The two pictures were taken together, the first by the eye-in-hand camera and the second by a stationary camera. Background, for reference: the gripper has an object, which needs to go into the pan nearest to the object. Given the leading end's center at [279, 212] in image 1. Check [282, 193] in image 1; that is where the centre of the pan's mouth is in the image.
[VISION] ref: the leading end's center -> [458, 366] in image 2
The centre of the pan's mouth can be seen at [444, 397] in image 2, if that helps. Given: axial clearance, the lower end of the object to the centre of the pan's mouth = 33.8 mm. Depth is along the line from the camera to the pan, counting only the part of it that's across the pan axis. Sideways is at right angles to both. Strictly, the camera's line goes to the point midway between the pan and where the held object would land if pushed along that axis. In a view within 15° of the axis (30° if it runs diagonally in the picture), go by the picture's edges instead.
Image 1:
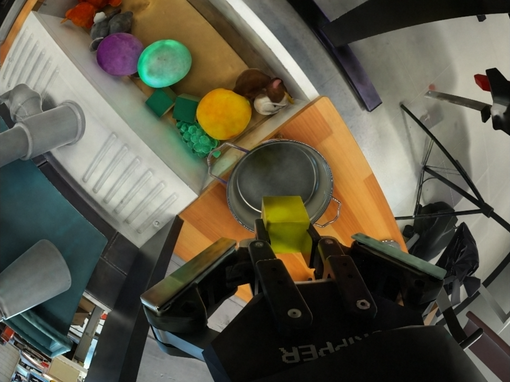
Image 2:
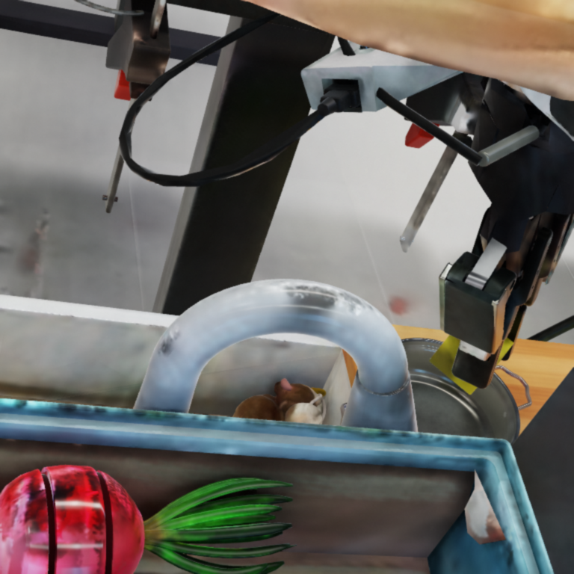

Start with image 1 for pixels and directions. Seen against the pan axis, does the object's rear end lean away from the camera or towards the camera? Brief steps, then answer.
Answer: If it were straight, the object would be seen about 33° from end-on
It's seen about 40° from end-on
Its rear end leans 40 - 33 = 7° away from the camera, so its leading end points towards the camera
=> away

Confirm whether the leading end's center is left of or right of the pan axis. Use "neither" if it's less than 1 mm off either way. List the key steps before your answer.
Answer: Leading end at [279, 212], pan at [282, 193]
Gap along the axis ≈ 33.8 mm
Pushed straight in, it lands at [273, 192]
Its miss has a component of 7.8 px left
Scale that way ≈ 1.12 px/mm
Offset = 7.8 / 1.12 = 7.0 mm
=> left

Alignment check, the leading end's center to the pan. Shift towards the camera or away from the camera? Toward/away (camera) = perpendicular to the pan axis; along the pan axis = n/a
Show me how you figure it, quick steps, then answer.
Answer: Image 1: leading end at [279, 212], pan at [282, 193]
Image 2: leading end at [458, 366], pan at [444, 397]
Let g be the gap along the axis, d the offset away from image 1's camera, and s the offset to the right in image 1
s ≈ -7.0 mm
In image 1 it looks 12.3 mm out along the axis: 0.49 g + 0.87 d + 0.03 s = 12.3
In image 2 it looks 19.9 mm out along the axis: 0.75 g + 0.19 d + 0.64 s = 19.9
Solving: g = 33.7 mm, d = -4.6 mm
=> away
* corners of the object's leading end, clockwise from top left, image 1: [262, 195], [300, 195], [294, 226], [260, 227]
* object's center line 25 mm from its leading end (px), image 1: [285, 235]
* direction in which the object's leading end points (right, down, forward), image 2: [-0.39, 0.64, 0.67]
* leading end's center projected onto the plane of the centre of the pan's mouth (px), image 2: [436, 403]
